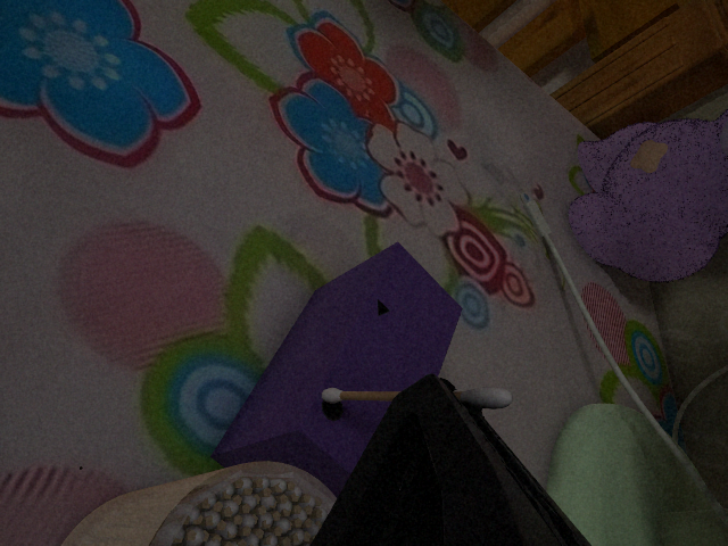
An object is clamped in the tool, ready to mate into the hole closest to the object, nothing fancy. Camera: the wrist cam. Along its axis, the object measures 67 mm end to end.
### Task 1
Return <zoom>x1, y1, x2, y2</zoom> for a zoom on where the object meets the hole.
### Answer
<zoom>260, 320, 390, 450</zoom>
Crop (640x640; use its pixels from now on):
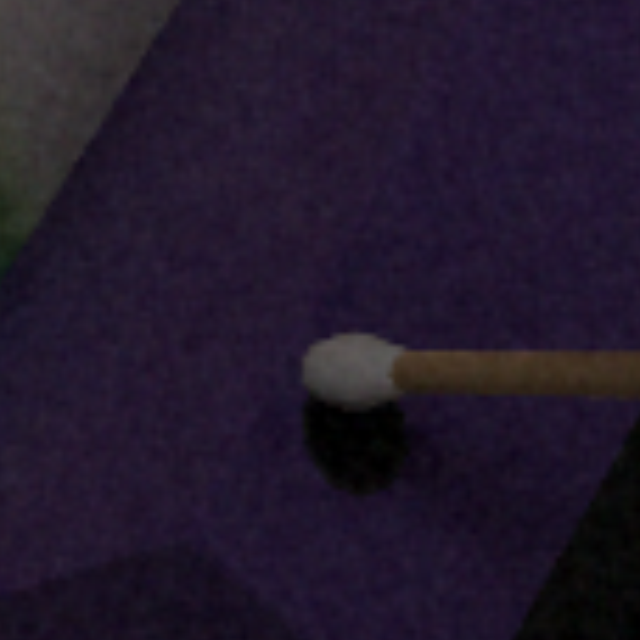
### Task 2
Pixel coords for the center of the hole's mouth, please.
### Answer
x=355, y=431
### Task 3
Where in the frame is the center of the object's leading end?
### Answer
x=316, y=370
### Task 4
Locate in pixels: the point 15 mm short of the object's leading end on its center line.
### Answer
x=462, y=373
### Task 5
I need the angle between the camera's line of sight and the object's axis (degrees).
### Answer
30
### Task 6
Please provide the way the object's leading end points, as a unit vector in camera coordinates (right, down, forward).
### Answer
[-0.56, 0.16, 0.81]
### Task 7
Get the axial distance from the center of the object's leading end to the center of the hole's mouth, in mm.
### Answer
5
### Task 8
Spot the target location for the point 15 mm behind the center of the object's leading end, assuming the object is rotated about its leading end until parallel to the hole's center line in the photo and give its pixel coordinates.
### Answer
x=483, y=310
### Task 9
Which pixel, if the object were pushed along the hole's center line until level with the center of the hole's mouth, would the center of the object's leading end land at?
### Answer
x=265, y=388
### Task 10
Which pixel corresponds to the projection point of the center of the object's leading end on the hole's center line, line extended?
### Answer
x=407, y=414
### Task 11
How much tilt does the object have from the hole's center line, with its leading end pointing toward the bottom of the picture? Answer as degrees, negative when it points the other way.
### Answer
-10
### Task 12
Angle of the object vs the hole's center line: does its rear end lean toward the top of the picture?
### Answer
no
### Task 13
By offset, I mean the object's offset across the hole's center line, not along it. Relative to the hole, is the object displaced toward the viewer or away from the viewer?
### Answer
Toward the viewer
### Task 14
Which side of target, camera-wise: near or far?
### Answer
Near.
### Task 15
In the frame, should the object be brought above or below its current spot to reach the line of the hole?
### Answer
Below
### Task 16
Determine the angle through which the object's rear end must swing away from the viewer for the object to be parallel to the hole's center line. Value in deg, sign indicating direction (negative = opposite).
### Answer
9
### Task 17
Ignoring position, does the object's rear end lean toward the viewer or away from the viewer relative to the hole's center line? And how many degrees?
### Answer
9 degrees toward
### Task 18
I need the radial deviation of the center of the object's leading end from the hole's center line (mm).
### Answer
7
